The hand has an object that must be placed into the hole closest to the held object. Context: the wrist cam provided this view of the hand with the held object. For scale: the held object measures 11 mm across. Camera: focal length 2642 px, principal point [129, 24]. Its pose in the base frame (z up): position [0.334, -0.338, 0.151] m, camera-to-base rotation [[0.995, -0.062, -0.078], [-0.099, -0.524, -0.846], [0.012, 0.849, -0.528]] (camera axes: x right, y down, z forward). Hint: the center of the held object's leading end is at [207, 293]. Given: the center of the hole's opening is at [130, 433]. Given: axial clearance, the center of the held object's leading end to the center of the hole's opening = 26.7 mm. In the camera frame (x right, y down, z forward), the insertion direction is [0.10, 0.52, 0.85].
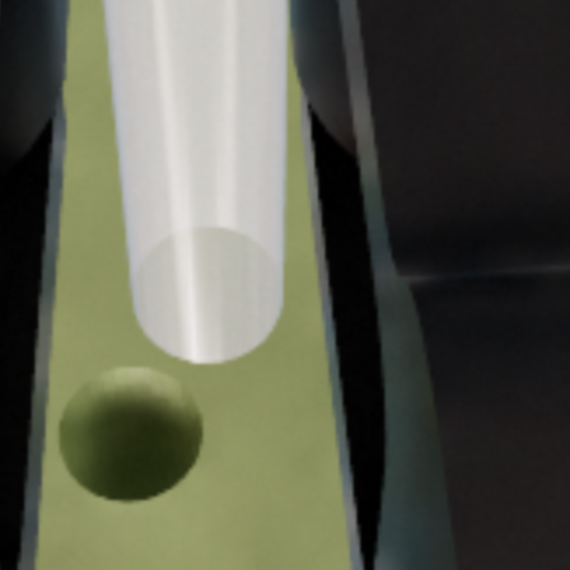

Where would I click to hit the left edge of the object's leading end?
[133, 307]

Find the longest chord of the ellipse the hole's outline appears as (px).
145

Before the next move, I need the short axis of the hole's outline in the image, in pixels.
133

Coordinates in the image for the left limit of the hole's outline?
[59, 448]

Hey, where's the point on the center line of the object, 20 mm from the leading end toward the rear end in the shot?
[202, 163]

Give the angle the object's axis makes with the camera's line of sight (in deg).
26

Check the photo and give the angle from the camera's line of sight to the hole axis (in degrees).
24

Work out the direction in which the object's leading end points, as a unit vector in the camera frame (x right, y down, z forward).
[0.04, 0.52, 0.85]

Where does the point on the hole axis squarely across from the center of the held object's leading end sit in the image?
[94, 291]

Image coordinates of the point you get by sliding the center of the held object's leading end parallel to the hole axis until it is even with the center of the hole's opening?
[231, 436]

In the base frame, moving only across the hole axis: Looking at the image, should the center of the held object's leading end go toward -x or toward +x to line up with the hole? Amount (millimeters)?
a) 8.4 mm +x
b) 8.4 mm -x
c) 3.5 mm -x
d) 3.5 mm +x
b

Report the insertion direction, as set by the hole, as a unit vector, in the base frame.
[0.00, -1.00, 0.00]

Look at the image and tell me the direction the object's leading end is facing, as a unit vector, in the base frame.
[-0.06, -1.00, -0.01]

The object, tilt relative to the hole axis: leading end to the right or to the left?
left

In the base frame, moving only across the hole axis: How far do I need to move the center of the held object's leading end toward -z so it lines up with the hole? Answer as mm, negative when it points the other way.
0.7

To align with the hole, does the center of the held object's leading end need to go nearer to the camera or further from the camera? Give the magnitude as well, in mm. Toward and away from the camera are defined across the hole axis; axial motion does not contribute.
2.1 mm further

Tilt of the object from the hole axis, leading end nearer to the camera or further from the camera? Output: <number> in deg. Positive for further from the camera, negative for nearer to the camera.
1
